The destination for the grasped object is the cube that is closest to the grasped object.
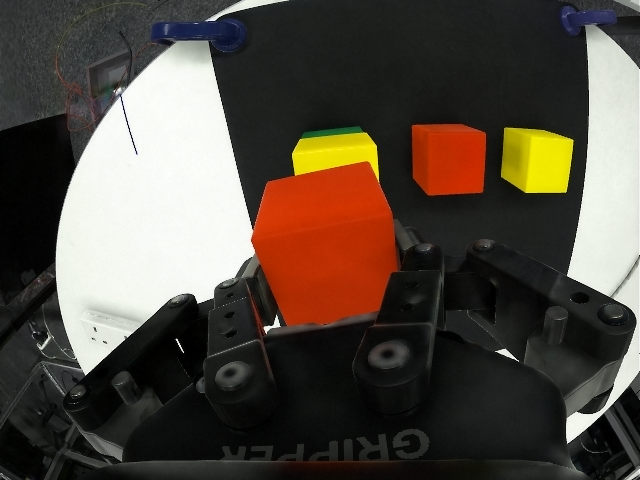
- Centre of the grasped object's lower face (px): [327, 214]
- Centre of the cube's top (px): [338, 188]
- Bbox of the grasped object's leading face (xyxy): [265, 159, 381, 261]
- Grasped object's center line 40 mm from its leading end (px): [332, 265]
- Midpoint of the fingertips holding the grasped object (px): [332, 249]
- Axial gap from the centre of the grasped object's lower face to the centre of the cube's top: 3.40 cm
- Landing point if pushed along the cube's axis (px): [327, 192]

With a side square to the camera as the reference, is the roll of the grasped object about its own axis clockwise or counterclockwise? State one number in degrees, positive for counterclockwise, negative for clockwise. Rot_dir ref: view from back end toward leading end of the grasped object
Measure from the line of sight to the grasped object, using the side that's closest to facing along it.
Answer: 7

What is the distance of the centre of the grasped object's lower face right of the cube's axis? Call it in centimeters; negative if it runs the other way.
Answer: -0.64

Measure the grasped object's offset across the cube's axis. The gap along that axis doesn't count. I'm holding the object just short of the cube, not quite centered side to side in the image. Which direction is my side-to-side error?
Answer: Leftward.

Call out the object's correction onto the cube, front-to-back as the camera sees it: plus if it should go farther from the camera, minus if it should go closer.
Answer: -2.3 mm

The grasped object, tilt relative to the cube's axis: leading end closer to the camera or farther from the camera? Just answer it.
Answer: Closer

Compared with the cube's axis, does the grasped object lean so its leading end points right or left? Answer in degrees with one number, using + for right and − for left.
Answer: -2

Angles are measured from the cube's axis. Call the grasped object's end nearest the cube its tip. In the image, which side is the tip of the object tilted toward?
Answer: Left

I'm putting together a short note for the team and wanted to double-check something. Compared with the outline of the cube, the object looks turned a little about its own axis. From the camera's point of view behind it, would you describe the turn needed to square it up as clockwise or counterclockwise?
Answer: Clockwise

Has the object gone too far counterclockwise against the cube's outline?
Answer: Yes
